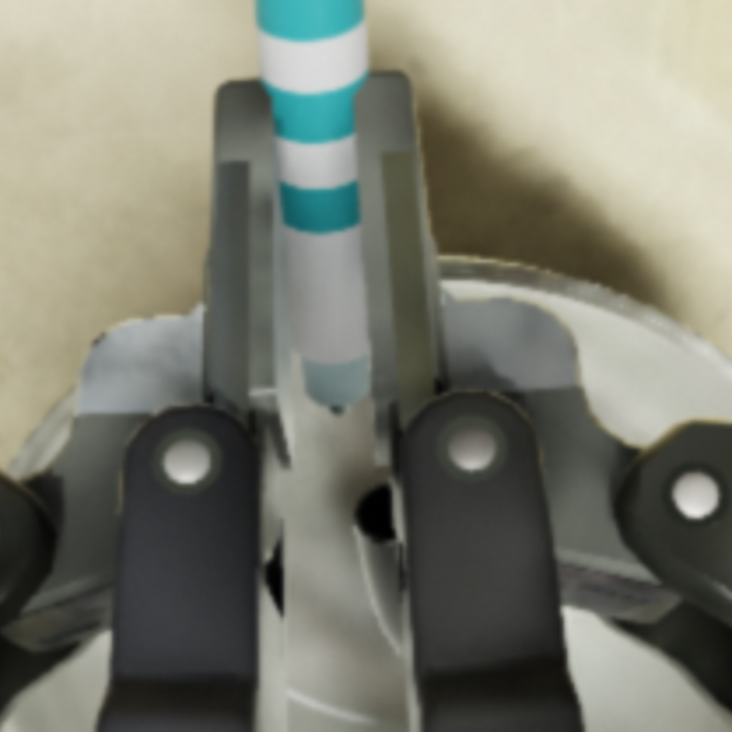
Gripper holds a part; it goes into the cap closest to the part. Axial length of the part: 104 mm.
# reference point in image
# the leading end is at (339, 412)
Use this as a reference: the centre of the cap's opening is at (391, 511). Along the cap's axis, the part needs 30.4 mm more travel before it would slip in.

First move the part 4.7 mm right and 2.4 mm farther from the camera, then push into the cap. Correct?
Not yet. Tilt the part's tail end 4.8° left, pivoting on its leading end. Then make that move, and push it straight in.
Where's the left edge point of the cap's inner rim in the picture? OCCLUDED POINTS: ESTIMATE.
(358, 518)
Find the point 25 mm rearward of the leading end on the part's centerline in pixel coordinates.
(329, 281)
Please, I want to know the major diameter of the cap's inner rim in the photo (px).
66
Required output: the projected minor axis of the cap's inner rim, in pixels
54
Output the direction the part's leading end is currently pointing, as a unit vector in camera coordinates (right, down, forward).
[0.07, 0.80, 0.60]
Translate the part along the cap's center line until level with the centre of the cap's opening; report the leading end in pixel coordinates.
(364, 529)
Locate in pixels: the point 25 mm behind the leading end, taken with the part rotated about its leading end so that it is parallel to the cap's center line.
(312, 285)
